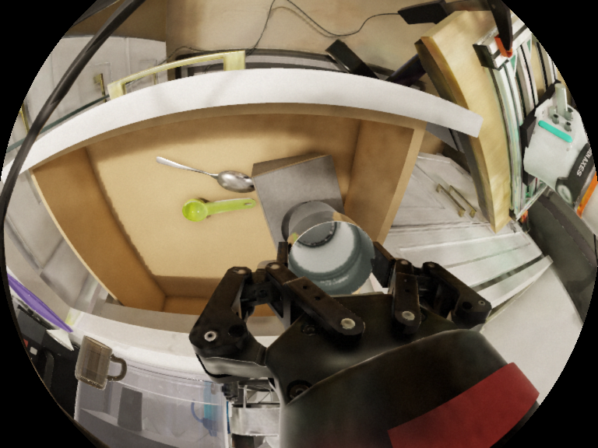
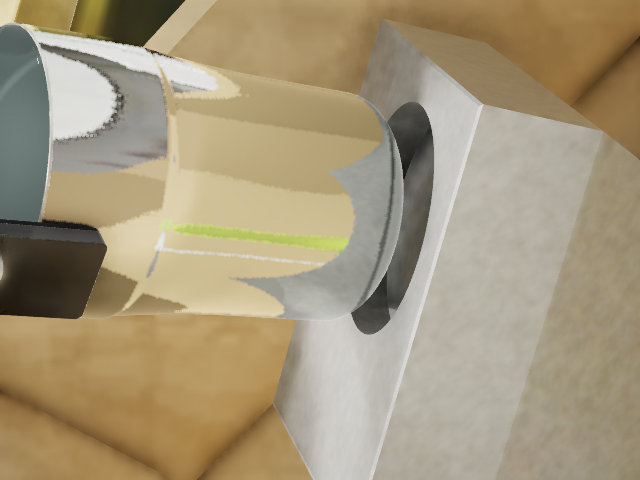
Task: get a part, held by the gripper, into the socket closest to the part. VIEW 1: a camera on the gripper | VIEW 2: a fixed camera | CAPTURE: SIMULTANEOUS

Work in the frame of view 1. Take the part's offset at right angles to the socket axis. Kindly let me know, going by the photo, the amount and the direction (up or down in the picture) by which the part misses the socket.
Up, 4 mm
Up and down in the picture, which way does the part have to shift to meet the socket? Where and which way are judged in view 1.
Down
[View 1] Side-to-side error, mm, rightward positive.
7 mm
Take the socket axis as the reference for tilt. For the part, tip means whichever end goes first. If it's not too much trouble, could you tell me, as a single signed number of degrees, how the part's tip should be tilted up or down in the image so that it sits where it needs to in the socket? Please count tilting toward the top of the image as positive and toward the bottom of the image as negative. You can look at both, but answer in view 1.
-2°
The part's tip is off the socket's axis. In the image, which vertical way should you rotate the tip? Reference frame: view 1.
Down
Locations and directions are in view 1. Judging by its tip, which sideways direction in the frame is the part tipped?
Right
